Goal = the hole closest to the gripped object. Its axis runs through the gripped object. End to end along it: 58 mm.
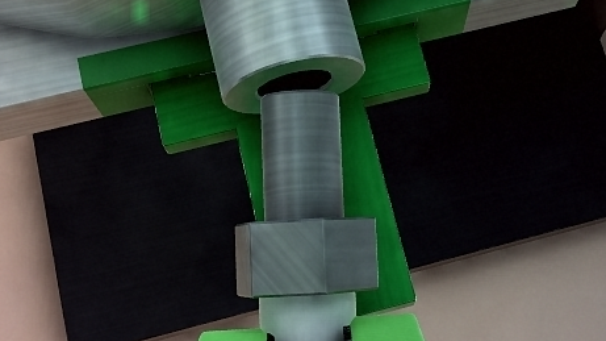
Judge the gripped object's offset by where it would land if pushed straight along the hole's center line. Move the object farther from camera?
Yes

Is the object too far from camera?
No

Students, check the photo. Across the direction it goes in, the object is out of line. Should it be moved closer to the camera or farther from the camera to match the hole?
Farther

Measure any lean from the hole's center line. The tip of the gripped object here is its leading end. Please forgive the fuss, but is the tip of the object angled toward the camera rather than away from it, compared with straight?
Yes

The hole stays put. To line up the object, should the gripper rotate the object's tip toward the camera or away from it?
Rotate the tip 9° away from the camera.

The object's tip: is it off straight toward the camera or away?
Toward, by 9°.

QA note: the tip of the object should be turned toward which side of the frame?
Left
